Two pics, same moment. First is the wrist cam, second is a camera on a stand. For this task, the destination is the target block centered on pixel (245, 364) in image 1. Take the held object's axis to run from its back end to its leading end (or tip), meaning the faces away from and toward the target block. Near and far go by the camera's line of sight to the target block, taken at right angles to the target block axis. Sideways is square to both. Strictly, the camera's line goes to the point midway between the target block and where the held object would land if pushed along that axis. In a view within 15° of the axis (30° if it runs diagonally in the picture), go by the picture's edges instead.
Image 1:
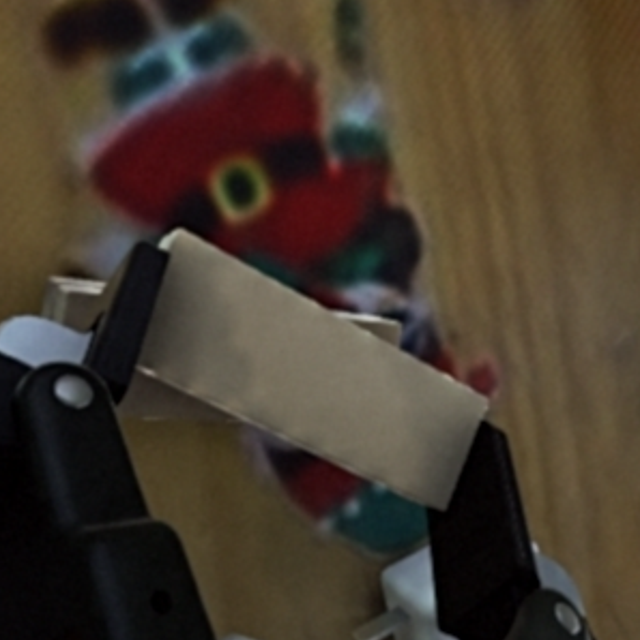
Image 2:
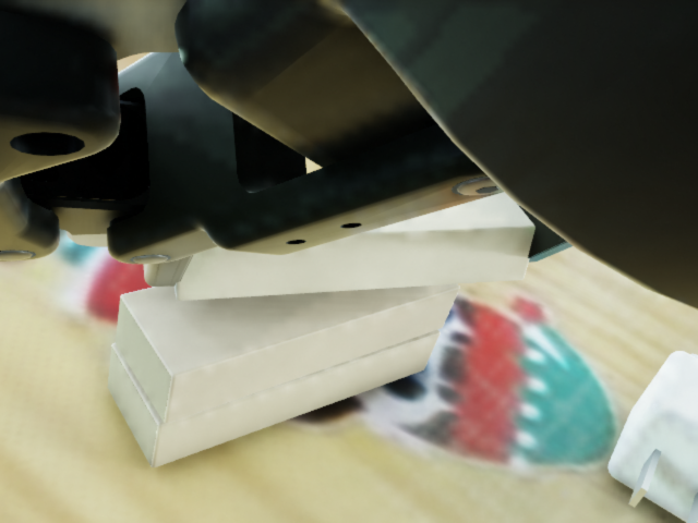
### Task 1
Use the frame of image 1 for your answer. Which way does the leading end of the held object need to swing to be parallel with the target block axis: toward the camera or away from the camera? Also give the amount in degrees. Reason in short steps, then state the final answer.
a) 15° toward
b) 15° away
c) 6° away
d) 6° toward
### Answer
Leading end at [295, 375]
10 mm back along its center line: [313, 377]
If it were straight, that would be at [315, 385]
The difference has a component of 4.9 px toward the camera
At about 4.51 px/mm, that's 4.9 / 4.51 = 1.1 mm
Its back end leans asin(1.1 / 10) = 6° that way, so its leading end points away from the camera
Answer: d

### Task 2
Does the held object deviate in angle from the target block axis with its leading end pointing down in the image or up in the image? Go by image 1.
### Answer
down

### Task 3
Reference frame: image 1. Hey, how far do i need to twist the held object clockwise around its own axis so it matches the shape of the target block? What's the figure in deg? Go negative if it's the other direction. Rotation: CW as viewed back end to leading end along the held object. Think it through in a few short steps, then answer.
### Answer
Across its leading end, its midline runs from [269, 432] to [320, 321]
Matched to the target block, that would run from [290, 437] to [300, 315]
So it's rolled about 22° clockwise
Answer: -22

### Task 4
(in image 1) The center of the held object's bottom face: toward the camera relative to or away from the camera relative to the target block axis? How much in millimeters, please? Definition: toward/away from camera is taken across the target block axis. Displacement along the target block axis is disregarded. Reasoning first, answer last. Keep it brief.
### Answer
Image 1: leading end at [295, 375], target block at [245, 364]
Image 2: leading end at [345, 257], target block at [305, 289]
Let g be the gap along the axis, d the offset away from image 1's camera, and s the offset downward in image 1
s ≈ -2.6 mm
In image 1 it looks 10.3 mm out along the axis: 0.38 g + 0.93 d + 0.02 s = 10.3
In image 2 it looks 9.2 mm out along the axis: 0.77 g + 0.25 d - 0.59 s = 9.2
Solving: g = 7.3 mm, d = 8.1 mm
Answer: away, 8.1 mm
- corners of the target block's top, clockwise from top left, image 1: [65, 288], [404, 321], [390, 426], [45, 418]
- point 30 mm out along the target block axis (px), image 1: [301, 394]
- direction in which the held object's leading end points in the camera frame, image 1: [-0.44, 0.14, 0.89]
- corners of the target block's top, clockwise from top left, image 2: [117, 292], [401, 225], [463, 287], [172, 378]
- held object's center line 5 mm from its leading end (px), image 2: [348, 238]
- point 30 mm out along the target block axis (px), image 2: [338, 176]
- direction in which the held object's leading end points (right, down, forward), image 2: [-0.11, 0.83, 0.55]
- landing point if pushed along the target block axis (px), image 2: [337, 282]
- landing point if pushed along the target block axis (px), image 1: [282, 369]

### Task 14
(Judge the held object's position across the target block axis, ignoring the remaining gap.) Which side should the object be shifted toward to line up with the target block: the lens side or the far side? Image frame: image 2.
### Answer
the lens side

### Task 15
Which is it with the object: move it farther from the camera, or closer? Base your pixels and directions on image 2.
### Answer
Move it closer to the camera, 5.7 mm.
